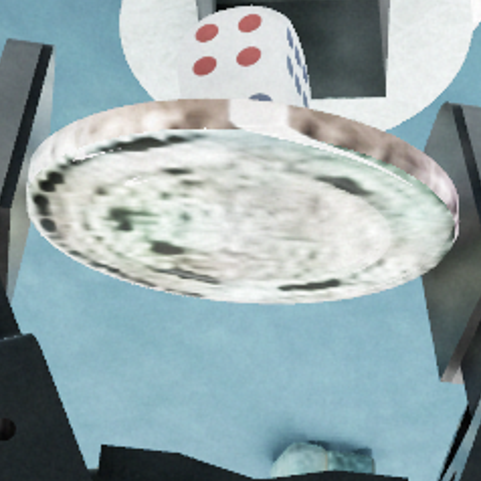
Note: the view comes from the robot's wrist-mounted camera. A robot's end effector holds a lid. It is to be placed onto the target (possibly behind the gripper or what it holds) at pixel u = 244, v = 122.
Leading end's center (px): [240, 206]
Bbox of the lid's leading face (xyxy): [26, 98, 457, 283]
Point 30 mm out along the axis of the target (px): [237, 288]
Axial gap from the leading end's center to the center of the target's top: 20 mm
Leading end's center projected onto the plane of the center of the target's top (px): [244, 101]
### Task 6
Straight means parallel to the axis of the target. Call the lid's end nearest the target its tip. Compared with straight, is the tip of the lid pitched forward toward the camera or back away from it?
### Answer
The tip is pitched forward toward the camera.
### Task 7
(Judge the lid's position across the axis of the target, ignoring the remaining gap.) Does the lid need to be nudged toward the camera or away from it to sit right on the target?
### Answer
Away from it
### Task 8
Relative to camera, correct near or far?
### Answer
Far
